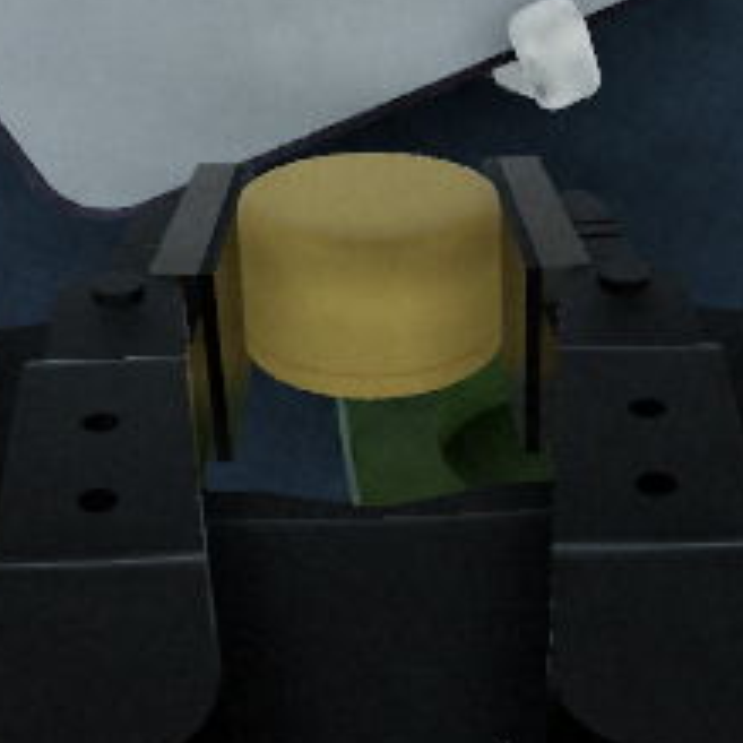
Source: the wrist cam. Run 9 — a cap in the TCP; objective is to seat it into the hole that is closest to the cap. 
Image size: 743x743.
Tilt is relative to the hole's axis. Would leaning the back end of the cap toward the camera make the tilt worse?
No
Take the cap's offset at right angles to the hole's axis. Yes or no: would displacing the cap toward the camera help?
No
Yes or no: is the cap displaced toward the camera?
Yes
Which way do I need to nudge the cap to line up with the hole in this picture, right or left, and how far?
Right, 24 mm
